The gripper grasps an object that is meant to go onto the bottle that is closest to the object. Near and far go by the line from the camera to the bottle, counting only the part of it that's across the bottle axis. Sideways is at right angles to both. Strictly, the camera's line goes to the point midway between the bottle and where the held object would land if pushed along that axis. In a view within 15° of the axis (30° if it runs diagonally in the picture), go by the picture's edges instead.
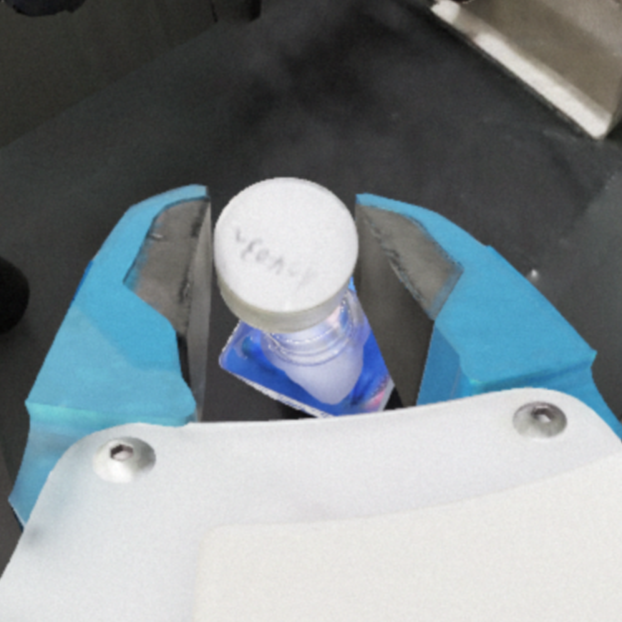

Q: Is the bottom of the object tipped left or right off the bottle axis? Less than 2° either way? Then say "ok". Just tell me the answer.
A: left
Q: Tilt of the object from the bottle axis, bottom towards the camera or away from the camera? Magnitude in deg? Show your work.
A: Bottom at [283, 268]
20 mm back along its center line: [285, 246]
If it were straight, that would be at [271, 242]
The difference has a component of 8.6 px towards the camera
At about 3.32 px/mm, that's 8.6 / 3.32 = 2.6 mm
Its tail end leans asin(2.6 / 20) = 7° that way, so its bottom points away from the camera
Answer: away, 7°
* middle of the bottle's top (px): [299, 300]
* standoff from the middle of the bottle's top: 33.4 mm
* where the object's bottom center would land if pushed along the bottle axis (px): [299, 300]
